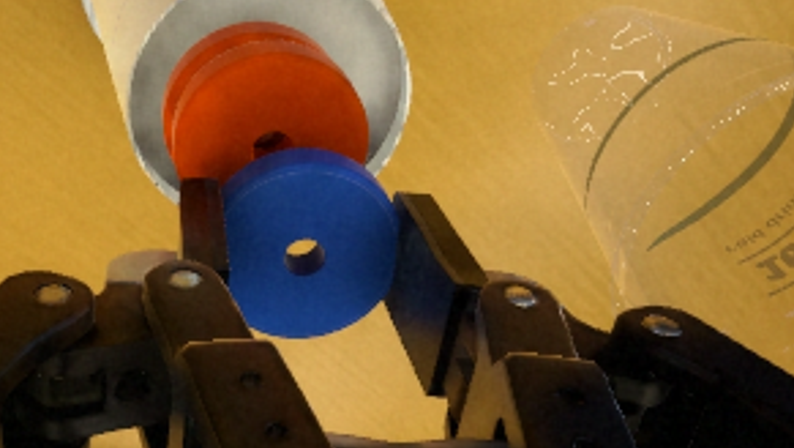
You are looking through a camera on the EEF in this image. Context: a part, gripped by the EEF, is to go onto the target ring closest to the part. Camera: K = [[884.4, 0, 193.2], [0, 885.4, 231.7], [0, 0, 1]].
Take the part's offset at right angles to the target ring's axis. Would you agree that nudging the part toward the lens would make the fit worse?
No
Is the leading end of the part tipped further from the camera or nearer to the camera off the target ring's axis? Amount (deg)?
Further, 5°
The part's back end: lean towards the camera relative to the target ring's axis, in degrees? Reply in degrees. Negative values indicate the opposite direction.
5
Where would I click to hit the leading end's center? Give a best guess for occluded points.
[297, 234]
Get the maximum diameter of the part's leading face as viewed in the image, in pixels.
192 px
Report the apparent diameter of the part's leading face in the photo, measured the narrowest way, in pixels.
167 px
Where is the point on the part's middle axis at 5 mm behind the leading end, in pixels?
[301, 246]
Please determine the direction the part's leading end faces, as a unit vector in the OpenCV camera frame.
[-0.03, -0.45, 0.89]
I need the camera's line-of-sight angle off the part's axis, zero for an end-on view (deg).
28°
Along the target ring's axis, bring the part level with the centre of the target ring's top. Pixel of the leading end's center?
[294, 226]
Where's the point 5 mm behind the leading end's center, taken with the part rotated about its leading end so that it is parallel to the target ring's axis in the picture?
[301, 247]
